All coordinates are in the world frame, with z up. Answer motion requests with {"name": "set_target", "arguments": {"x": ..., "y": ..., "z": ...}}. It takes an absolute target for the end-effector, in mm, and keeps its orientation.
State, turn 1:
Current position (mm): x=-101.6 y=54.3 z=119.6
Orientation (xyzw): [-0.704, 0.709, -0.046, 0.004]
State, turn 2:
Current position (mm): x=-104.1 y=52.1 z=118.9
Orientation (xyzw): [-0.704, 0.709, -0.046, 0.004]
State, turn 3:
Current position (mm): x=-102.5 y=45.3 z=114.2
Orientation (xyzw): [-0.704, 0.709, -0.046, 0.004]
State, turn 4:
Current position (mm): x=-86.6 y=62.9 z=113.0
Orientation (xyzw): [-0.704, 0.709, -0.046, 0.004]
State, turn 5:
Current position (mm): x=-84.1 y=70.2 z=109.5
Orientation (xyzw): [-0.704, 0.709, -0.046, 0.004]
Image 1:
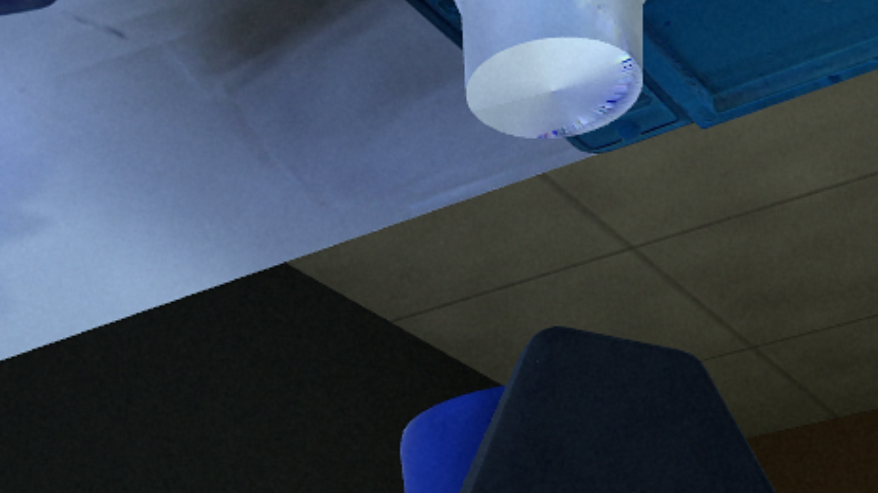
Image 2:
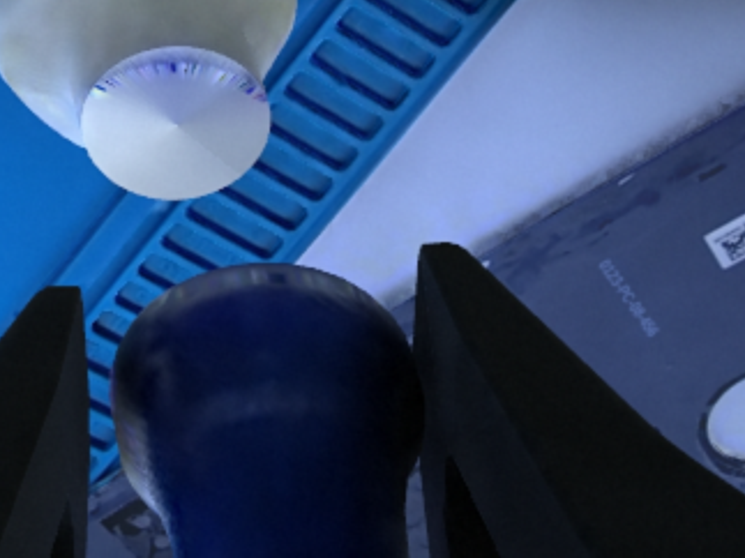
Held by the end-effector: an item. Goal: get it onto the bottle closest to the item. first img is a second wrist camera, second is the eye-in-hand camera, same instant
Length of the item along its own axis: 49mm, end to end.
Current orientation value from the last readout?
[-0.704, 0.709, -0.046, 0.004]
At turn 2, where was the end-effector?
x=-104.1 y=52.1 z=118.9
